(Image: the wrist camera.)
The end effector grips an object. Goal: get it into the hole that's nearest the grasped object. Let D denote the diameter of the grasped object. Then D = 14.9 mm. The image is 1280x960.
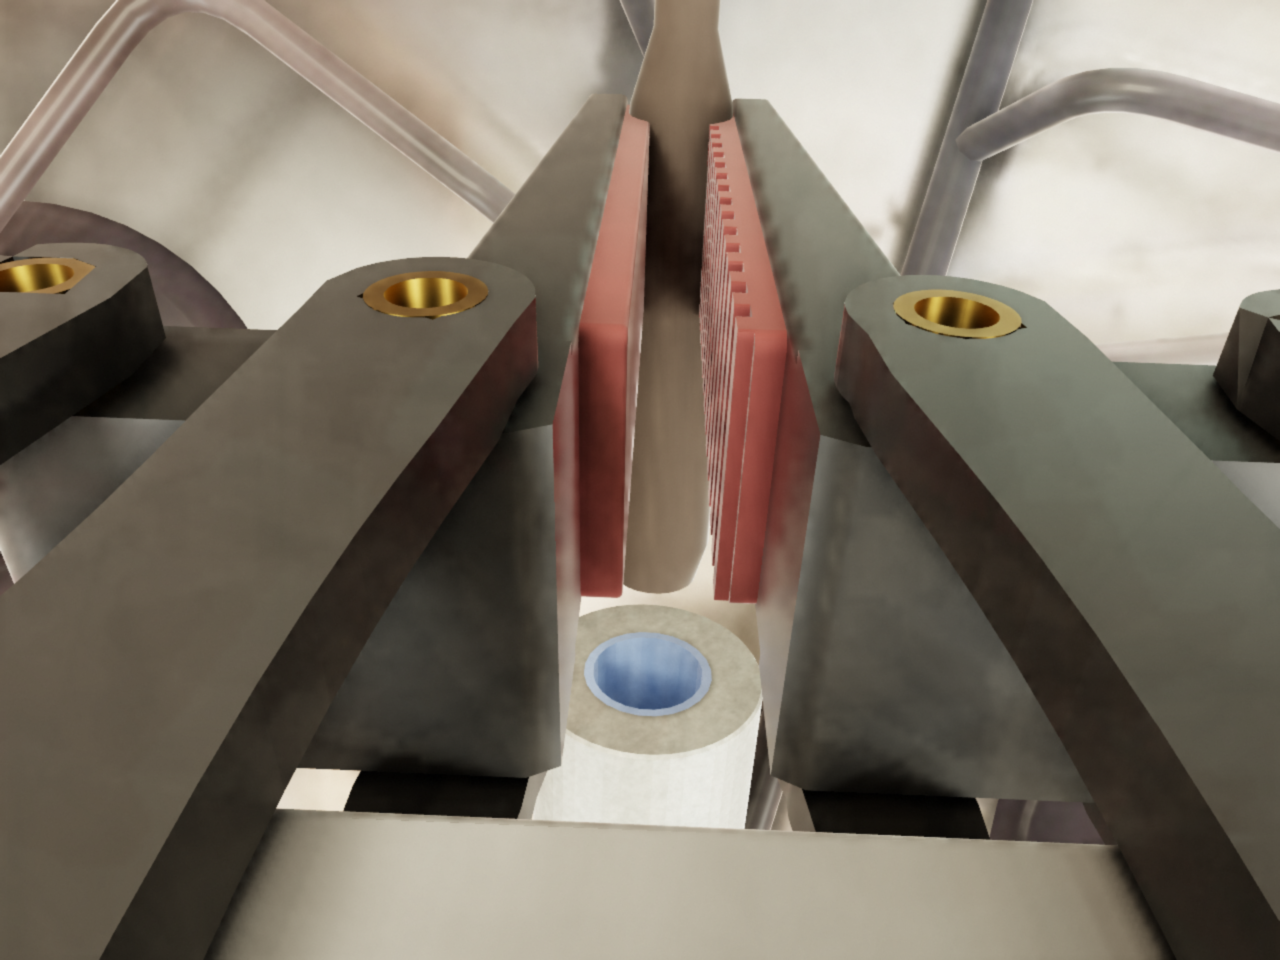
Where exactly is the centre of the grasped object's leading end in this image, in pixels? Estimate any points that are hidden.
[653, 577]
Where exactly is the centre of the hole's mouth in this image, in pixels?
[647, 671]
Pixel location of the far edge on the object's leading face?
[655, 555]
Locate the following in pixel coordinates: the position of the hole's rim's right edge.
[702, 675]
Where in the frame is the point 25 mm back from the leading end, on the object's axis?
[663, 419]
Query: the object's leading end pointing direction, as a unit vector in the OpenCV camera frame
[-0.04, 0.90, 0.44]
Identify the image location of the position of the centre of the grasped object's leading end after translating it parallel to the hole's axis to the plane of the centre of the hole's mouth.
[648, 663]
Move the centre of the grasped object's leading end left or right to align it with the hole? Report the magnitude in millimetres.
0.0 mm
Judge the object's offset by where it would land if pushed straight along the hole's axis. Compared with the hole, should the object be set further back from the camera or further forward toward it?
Further forward
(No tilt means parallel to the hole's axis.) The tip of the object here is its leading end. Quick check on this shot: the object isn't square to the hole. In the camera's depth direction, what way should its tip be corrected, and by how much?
Away from the camera, 2°
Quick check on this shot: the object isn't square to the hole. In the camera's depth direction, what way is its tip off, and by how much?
Toward the camera, 2°
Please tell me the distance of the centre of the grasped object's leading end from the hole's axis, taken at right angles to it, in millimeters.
2.0
